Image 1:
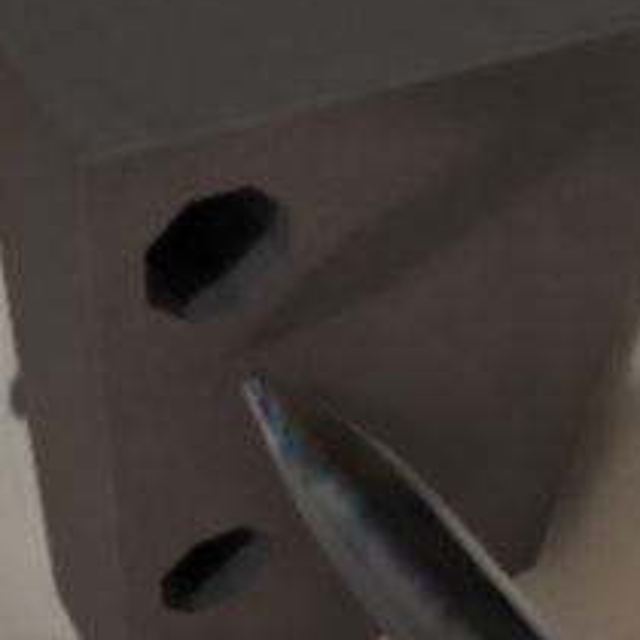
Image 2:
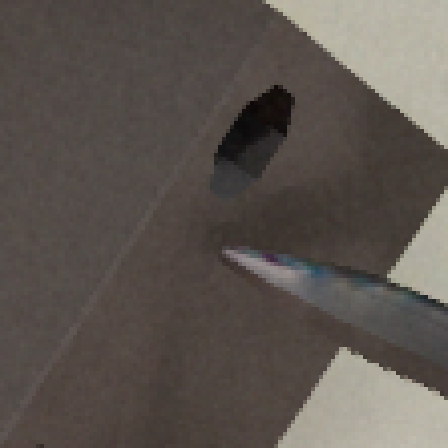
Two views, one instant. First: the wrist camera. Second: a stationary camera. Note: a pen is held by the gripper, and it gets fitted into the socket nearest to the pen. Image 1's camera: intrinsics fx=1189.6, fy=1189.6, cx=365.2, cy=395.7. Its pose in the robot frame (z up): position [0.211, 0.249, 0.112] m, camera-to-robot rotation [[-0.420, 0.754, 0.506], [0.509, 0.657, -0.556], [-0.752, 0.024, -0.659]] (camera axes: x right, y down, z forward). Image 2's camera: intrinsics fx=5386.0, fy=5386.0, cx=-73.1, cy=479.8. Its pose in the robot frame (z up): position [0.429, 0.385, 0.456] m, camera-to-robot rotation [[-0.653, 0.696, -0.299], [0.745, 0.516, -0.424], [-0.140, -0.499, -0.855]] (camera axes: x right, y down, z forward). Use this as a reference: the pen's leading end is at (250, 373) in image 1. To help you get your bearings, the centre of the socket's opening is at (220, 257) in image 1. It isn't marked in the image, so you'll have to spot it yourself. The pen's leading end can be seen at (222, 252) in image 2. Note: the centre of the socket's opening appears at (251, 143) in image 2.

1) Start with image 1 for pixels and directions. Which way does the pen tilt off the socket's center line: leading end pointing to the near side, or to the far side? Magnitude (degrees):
7° to the far side

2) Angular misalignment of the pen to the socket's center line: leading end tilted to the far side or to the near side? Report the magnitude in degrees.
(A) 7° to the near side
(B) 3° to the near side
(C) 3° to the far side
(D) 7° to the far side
D

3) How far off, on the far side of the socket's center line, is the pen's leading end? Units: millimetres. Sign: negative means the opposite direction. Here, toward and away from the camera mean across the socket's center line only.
8.9

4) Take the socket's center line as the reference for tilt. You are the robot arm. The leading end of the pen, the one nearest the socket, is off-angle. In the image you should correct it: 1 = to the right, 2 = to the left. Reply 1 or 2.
1

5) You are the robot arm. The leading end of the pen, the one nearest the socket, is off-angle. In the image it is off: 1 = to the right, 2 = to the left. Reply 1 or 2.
2

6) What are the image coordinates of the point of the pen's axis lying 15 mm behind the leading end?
(355, 496)

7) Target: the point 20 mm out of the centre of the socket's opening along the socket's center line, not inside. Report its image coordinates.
(367, 455)

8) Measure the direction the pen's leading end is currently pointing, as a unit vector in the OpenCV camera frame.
[-0.53, -0.55, 0.65]

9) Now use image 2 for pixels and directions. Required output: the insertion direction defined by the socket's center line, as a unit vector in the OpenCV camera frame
[-0.74, -0.52, 0.42]

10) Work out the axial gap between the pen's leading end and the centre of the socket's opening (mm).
2.9

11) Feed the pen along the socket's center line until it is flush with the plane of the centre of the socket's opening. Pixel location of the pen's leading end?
(197, 236)

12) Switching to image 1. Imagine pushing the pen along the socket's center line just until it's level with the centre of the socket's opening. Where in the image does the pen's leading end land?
(232, 349)
